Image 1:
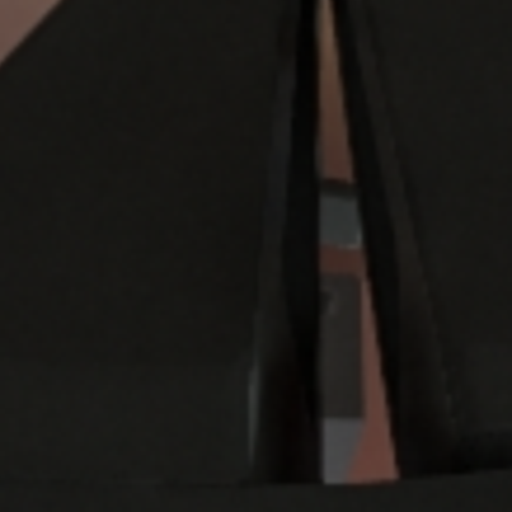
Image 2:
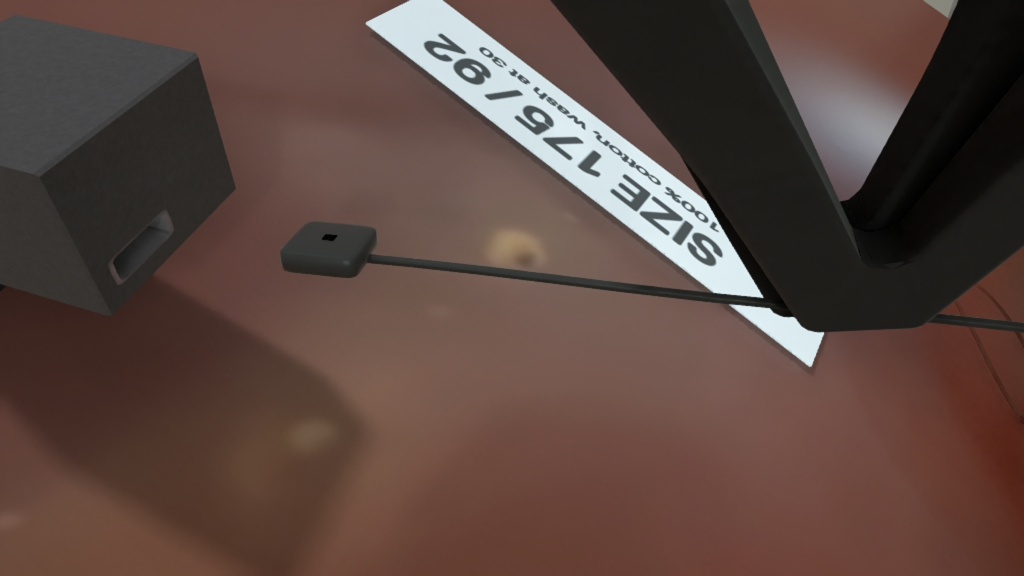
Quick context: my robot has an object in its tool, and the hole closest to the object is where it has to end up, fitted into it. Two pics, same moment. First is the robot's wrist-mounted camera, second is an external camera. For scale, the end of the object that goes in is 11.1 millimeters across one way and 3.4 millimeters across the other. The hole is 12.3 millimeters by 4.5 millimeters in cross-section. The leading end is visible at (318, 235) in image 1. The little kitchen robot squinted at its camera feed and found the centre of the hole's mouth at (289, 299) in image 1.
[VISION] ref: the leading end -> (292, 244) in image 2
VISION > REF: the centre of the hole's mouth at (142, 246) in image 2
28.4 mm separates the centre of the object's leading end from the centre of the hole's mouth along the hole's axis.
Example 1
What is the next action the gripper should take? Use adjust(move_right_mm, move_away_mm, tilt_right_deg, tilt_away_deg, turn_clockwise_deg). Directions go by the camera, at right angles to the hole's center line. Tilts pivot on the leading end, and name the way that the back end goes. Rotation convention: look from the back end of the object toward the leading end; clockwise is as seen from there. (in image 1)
adjust(-1.8, 9.5, 7, 4, -15)
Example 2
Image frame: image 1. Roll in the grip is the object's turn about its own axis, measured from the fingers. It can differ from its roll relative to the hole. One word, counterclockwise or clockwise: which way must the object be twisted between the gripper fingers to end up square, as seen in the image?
counterclockwise
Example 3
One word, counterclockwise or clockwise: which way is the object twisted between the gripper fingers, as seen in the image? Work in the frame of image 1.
clockwise
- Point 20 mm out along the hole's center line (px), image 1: (307, 217)
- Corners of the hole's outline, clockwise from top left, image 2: (111, 261), (163, 211), (171, 233), (121, 282)
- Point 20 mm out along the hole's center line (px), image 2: (255, 277)
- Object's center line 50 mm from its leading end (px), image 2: (653, 285)
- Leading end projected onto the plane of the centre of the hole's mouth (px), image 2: (119, 199)
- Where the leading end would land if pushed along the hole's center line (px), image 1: (290, 352)
